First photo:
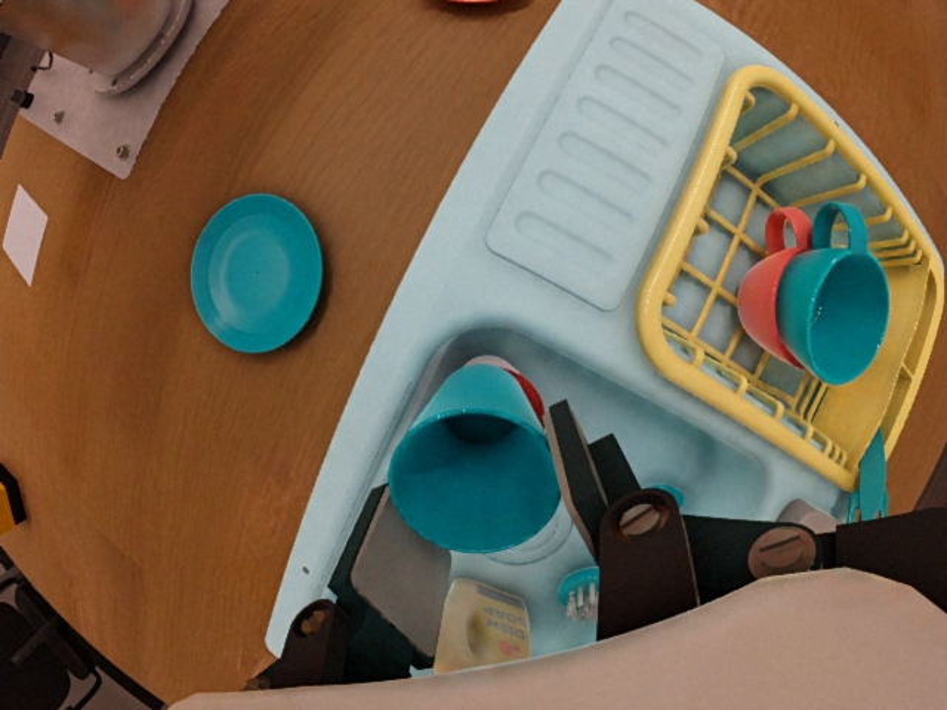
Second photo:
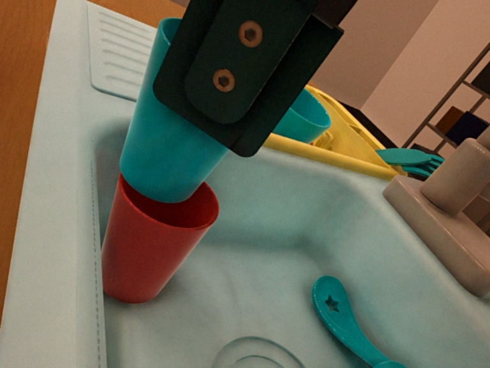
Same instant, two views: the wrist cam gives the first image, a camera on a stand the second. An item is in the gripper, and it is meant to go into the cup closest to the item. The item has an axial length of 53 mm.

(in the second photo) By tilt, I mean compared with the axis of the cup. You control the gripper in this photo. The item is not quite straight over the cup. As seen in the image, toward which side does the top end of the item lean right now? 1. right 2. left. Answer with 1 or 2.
1
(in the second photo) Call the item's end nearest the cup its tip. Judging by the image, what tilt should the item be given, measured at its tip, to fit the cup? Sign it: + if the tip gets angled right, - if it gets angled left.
3.1°
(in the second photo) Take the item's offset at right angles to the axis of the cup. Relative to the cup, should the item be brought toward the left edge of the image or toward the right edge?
It should be brought toward the right edge.
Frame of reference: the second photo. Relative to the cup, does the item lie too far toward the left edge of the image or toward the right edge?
It lies too far toward the left edge.
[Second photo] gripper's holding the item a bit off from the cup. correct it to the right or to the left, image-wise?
to the right
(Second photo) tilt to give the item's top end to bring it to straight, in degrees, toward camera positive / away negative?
-4.4°
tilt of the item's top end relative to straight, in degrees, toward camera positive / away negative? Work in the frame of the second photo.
+4.4°
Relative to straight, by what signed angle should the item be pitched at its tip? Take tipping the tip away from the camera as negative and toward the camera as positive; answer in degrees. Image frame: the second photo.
+4.4°
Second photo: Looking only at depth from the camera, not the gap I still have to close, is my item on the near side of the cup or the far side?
It's on the far side.
